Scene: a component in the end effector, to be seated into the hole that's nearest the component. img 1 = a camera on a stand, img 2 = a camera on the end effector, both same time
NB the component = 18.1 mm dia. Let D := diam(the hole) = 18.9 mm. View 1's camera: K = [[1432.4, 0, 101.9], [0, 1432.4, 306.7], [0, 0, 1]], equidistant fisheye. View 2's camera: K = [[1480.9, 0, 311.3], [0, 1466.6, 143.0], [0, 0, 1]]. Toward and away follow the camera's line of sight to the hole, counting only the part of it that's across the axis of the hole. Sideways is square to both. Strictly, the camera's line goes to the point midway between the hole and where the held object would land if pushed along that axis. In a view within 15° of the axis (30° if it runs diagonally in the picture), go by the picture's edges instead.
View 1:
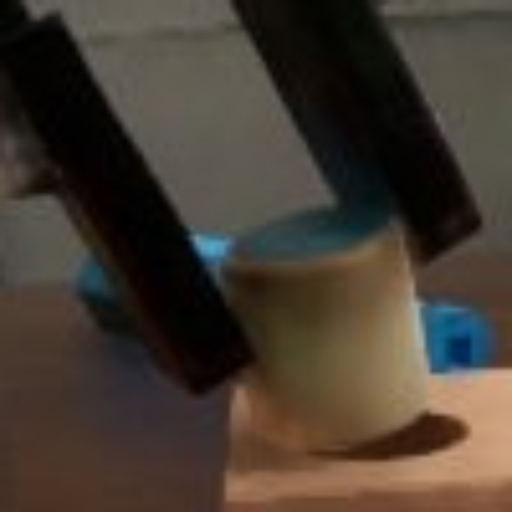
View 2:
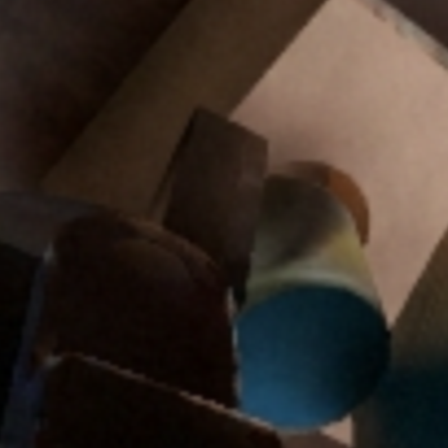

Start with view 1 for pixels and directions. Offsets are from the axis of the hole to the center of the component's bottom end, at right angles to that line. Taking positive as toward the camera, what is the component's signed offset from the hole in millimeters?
+1.0 mm
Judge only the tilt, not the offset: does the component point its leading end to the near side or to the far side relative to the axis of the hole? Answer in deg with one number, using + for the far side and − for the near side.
9
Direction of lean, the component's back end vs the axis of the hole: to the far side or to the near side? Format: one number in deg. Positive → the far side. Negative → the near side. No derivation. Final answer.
-9
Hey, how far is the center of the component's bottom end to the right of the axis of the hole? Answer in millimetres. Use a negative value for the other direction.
-3.1
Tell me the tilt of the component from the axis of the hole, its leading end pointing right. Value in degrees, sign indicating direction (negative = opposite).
8
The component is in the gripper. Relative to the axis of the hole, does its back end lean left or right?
Left
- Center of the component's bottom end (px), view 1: [344, 412]
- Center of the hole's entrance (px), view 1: [376, 433]
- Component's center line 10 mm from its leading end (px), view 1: [325, 320]
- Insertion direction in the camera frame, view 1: [0.09, 0.98, 0.17]
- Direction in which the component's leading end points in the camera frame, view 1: [0.25, 0.92, 0.29]
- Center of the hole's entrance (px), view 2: [285, 240]
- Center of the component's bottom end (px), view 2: [267, 247]
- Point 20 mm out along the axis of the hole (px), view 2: [360, 353]
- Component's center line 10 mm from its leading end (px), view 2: [281, 306]
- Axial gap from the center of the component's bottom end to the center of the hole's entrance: 2.7 mm
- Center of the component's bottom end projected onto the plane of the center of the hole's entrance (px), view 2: [258, 233]
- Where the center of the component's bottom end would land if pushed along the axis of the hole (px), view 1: [345, 438]
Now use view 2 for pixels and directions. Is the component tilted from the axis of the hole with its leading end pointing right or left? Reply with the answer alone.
Right
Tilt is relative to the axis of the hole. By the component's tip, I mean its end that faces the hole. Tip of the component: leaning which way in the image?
Right
